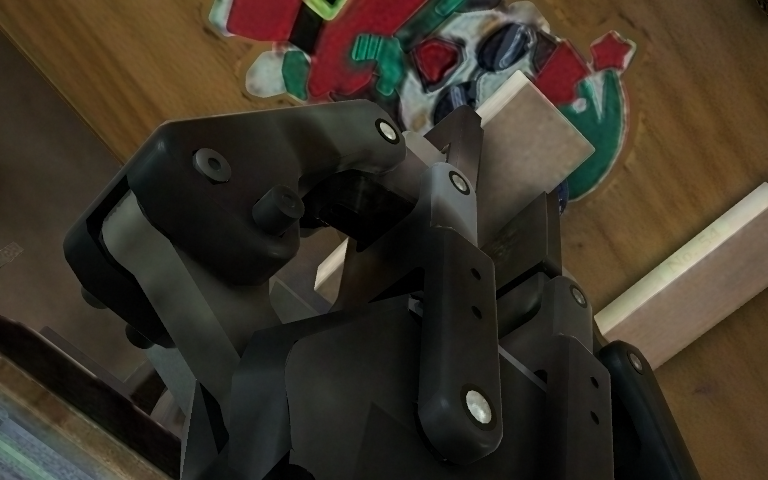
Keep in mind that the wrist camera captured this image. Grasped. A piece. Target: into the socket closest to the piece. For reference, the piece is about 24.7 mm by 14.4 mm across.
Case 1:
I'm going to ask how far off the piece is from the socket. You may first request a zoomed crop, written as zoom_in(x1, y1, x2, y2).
zoom_in(230, 60, 650, 480)
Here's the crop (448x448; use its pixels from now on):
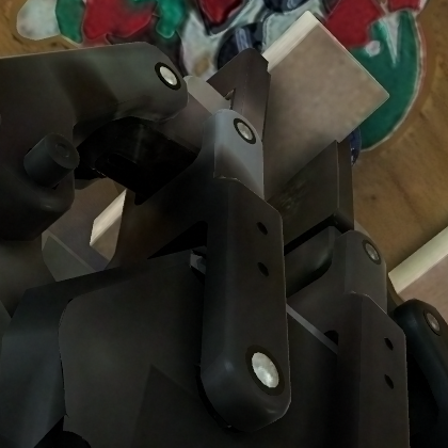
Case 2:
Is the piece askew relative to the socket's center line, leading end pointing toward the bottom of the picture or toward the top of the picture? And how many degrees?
down, 1 degree
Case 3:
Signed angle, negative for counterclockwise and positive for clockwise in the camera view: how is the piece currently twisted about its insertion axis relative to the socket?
-3°
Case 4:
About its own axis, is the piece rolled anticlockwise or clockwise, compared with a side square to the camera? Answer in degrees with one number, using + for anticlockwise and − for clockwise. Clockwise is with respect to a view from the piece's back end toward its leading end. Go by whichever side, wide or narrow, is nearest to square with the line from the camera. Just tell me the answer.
18
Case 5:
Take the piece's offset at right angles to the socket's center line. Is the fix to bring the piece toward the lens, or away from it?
Toward the lens, 4.8 mm.
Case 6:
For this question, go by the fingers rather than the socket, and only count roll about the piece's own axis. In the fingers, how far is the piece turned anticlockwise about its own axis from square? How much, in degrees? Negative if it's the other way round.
-2
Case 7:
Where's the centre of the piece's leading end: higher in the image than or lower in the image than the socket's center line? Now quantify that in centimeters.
lower, 0.36 cm
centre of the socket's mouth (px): (82, 283)
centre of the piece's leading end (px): (126, 262)
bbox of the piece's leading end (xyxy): [88, 220, 161, 306]
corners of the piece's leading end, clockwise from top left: (92, 220), (161, 278), (161, 306), (88, 245)
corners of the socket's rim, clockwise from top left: (48, 234), (124, 300), (118, 334), (36, 264)
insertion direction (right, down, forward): [-0.70, 0.65, 0.30]
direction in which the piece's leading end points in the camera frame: [-0.69, 0.67, 0.28]
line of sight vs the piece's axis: 68 degrees
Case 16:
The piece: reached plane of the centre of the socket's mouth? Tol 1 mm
no
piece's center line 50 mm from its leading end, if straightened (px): (270, 131)
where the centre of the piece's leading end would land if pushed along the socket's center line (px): (98, 288)
